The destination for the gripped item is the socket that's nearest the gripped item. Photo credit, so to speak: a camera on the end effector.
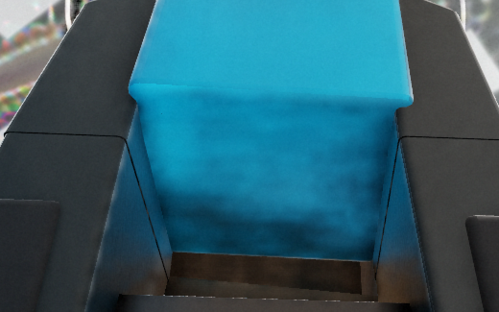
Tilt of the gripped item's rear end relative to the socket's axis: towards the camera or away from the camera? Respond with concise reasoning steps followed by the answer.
Leading end at [271, 174]
20 mm back along its center line: [279, 72]
If it were straight, that would be at [295, 72]
The difference has a component of 2.9 px towards the camera
At about 4.94 px/mm, that's 2.9 / 4.94 = 0.6 mm
Its rear end leans asin(0.6 / 20) = 2° that way, so its leading end points away from the camera
=> Towards

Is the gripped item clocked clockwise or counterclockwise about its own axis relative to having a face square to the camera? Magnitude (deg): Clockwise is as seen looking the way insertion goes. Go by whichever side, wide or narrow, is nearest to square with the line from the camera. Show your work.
Across its leading end, its midline runs from [169, 165] to [372, 182]
Square to the camera, that would run from [169, 166] to [372, 181]
So it's rolled about 1° clockwise
=> 1° clockwise

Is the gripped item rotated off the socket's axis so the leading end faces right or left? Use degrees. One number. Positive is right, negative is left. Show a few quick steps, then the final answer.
Leading end at [271, 174]
20 mm back along its center line: [279, 72]
If it were straight, that would be at [295, 72]
The difference has a component of 15.8 px left
At about 7.78 px/mm, that's 15.8 / 7.78 = 2.0 mm
Its rear end leans asin(2.0 / 20) = 6° that way, so its leading end points right
=> +6

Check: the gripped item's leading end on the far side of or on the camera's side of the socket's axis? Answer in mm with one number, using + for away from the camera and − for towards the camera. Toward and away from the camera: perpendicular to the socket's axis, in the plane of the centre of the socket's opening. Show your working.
Leading end at [271, 174], socket at [281, 193]
Gap along the axis ≈ 3.7 mm
Pushed straight in, it lands at [267, 190]
Its miss has a component of 0.3 px away from the camera
Scale that way ≈ 5.0 px/mm
Offset = 0.3 / 5.0 = 0.1 mm
=> +0.1

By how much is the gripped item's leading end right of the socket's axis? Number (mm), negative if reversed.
-2.2

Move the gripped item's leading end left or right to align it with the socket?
Right

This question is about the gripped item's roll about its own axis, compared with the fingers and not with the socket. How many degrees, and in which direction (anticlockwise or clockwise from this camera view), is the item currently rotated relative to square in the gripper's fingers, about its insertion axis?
3°, clockwise

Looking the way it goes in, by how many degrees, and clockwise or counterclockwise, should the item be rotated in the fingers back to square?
It should be rotated 3° counterclockwise back to square.

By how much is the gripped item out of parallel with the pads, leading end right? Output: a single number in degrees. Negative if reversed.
-1

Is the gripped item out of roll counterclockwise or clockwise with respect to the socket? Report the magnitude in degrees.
1° clockwise

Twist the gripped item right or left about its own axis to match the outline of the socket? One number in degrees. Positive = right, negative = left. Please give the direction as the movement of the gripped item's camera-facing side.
+1

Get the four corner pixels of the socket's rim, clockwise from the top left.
[190, 105], [378, 132], [394, 302], [156, 273]

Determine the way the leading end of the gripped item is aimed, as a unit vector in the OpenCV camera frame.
[-0.06, 0.71, 0.70]

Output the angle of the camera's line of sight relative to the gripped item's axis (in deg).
41

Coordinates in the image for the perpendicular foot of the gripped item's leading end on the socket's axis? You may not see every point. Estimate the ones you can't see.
[285, 178]
